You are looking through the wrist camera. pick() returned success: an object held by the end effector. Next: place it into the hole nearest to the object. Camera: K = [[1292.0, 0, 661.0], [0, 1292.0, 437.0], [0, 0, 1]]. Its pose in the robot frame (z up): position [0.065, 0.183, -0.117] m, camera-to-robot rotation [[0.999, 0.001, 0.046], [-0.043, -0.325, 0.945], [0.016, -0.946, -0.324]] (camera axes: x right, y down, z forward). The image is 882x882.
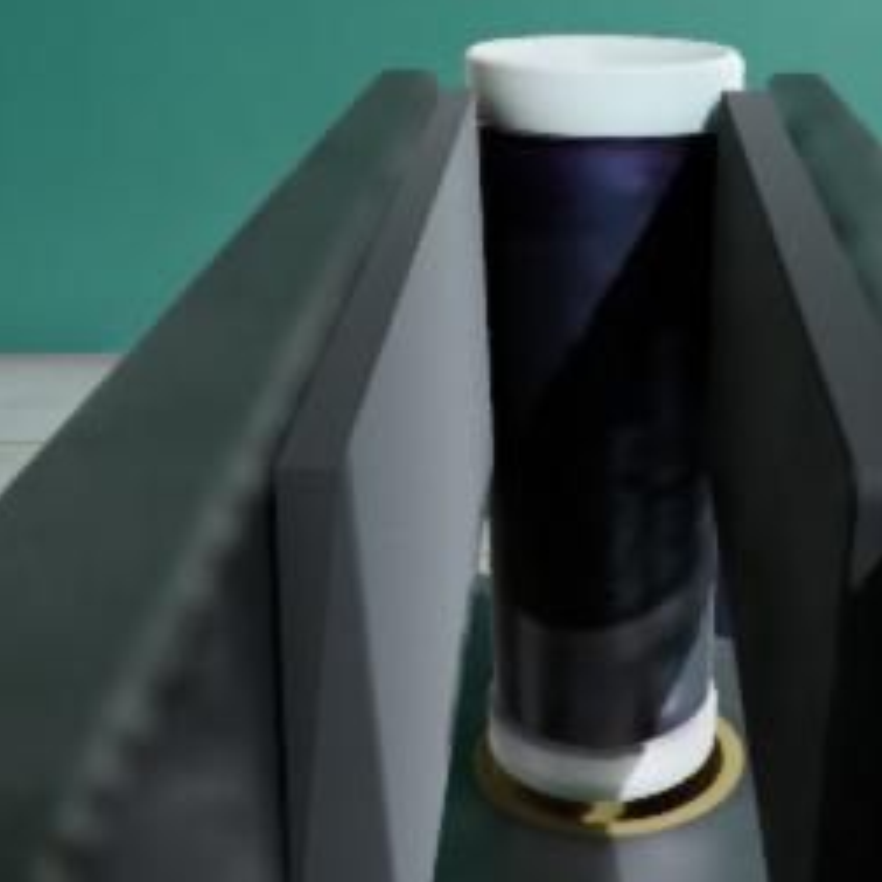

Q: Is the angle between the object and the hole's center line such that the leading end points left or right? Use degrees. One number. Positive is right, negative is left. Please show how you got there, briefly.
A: Leading end at (602, 733)
50 mm back along its center line: (604, 153)
If it were straight, that would be at (602, 147)
The difference has a component of 1.5 px right
At about 13.71 px/mm, that's 1.5 / 13.71 = 0.1 mm
Its top leans asin(0.1 / 50) = 0° that way
So: 0
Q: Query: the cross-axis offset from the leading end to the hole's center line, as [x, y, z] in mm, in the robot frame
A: [0.5, 0.2, 0.0]
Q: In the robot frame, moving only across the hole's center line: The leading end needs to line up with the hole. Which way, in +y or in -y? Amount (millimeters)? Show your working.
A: Move right ≈ 0.5 mm, along [1.00, 0.00, 0.00]
Move away from the camera ≈ 0.2 mm, along [0.00, 1.00, 0.00]
y: 0.5 × 0.0 + 0.2 × 1.0 = 0.2 mm
So: 0.2 mm +y
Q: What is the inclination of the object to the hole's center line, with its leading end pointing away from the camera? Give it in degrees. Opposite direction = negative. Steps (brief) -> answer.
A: If it were straight, the object would be seen about 58° from end-on
It's seen about 54° from end-on
Its top leans 58 - 54 = 4° toward the camera, so its leading end points away from the camera
So: 4
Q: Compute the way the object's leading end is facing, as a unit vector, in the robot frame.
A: [0.00, 0.07, -1.00]
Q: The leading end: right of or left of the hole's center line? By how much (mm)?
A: 0.5 mm left
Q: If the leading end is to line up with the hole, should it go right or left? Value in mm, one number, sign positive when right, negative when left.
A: 0.5
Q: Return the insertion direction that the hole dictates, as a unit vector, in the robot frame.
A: [0.00, 0.00, -1.00]
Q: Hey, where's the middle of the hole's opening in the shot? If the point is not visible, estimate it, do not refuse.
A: (608, 752)
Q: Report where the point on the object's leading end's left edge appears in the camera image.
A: (489, 734)
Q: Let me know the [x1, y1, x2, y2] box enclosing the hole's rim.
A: [492, 693, 723, 821]
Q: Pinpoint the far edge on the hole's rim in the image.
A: (608, 693)
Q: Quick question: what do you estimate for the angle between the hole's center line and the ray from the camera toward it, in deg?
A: 57
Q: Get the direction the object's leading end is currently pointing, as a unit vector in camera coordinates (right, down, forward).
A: [-0.02, 0.92, 0.39]
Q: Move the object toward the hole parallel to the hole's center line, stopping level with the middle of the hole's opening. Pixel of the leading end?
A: (602, 753)
